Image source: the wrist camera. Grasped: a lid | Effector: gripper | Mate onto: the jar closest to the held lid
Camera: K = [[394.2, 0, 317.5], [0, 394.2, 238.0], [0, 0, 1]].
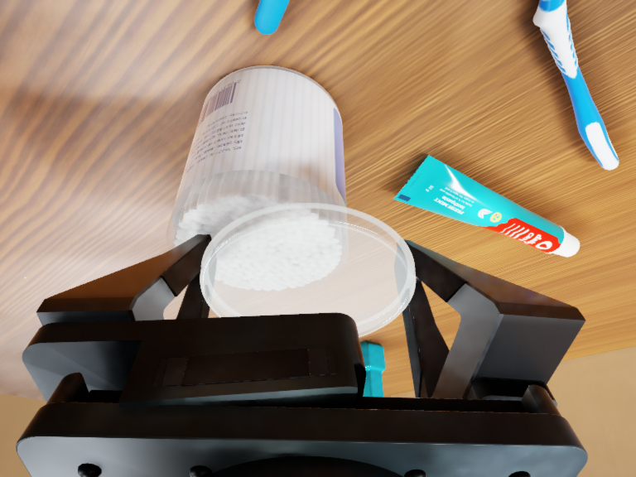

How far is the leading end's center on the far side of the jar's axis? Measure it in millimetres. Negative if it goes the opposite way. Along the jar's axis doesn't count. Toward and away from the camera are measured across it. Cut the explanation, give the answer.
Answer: -8.1
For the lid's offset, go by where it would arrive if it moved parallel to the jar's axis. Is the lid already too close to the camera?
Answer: Yes
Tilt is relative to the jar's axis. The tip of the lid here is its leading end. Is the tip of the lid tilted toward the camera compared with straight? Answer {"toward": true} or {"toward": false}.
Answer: {"toward": false}
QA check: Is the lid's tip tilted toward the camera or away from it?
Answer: The tip is tilted 7° away from the camera.
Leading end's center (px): (308, 280)
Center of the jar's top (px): (259, 252)
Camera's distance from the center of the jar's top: 16.9 cm
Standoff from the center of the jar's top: 16.9 mm
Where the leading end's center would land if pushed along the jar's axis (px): (309, 244)
